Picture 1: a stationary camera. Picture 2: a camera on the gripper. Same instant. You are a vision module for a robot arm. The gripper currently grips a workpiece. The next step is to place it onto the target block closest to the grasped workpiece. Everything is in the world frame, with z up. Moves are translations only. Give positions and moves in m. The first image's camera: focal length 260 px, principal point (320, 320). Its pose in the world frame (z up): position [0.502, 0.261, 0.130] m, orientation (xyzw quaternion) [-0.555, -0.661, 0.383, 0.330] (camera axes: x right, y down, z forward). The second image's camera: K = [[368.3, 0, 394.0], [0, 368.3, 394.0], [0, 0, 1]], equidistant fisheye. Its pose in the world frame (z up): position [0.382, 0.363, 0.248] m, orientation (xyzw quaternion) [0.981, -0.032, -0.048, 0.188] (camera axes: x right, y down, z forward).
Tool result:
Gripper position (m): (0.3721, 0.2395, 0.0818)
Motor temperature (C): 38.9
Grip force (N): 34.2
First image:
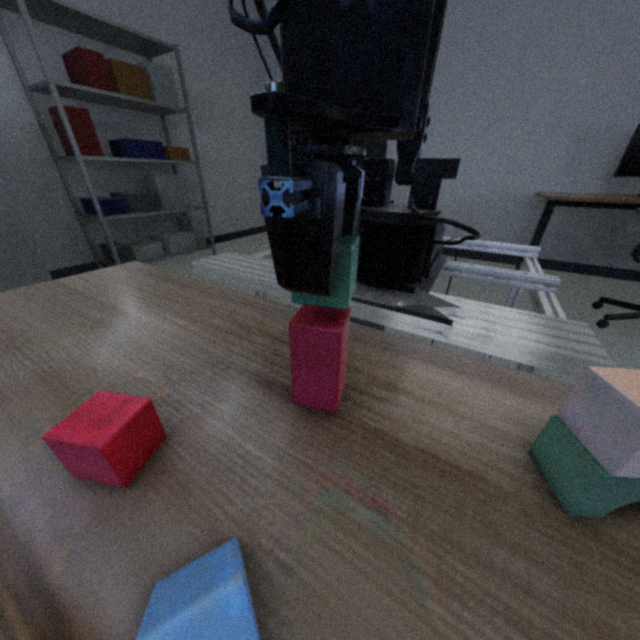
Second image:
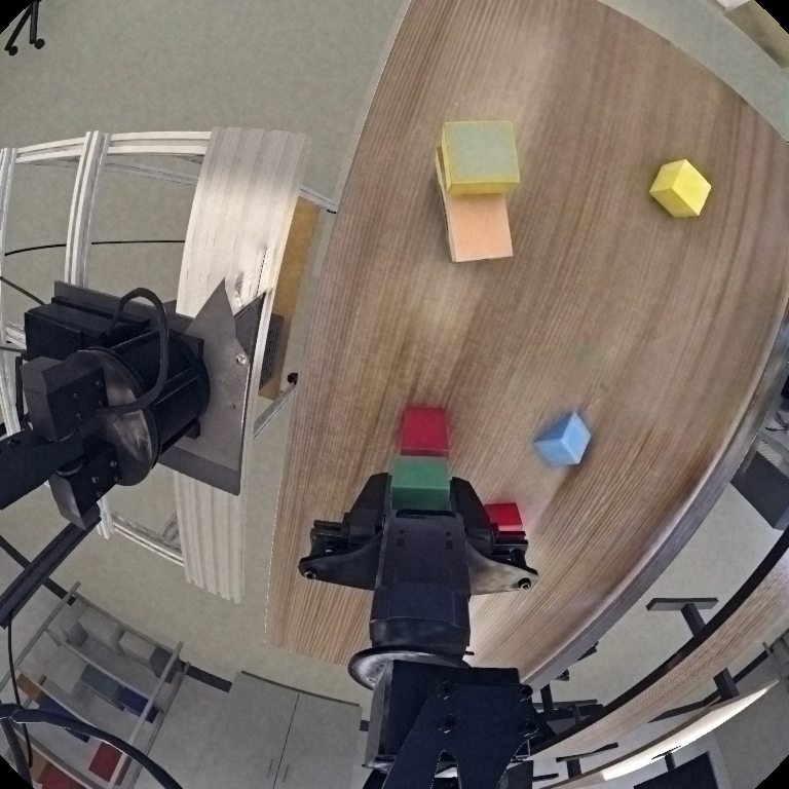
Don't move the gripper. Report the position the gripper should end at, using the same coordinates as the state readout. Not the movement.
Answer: (0.3721, 0.2395, 0.0818)
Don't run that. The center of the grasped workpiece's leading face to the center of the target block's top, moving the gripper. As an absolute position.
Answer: (0.3739, 0.2377, 0.0709)
